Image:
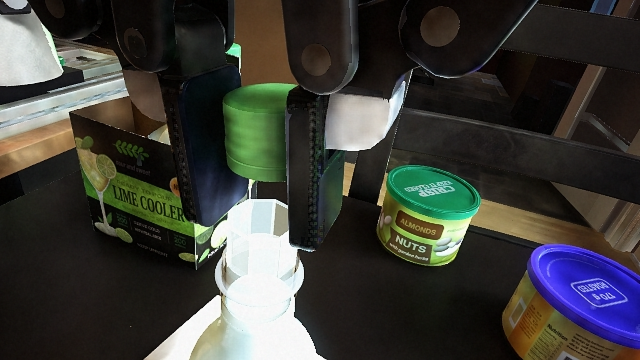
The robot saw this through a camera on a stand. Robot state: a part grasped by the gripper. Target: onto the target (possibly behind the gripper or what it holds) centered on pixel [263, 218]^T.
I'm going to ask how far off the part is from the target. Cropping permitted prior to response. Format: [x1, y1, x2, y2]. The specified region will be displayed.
[160, 50, 390, 280]
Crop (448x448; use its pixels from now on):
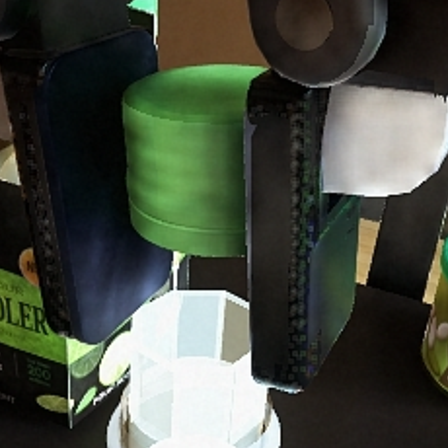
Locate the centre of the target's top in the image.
(202, 328)
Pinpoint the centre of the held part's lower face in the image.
(227, 212)
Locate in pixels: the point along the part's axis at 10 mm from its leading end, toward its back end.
(225, 142)
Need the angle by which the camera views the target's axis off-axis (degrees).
54
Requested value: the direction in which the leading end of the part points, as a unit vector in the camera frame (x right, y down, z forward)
[-0.03, 0.88, 0.48]
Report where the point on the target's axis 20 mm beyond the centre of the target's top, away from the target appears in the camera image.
(210, 201)
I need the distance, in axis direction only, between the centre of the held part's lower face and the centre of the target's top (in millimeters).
16
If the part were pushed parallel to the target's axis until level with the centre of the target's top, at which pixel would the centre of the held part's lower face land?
(220, 308)
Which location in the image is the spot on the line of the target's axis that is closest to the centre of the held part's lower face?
(208, 228)
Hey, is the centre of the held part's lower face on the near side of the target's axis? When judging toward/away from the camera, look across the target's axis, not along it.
no
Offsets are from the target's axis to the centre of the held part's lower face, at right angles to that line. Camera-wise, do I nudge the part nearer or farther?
nearer
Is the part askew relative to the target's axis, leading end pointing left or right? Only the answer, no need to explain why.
right
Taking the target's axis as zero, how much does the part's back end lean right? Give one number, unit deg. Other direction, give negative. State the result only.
-6
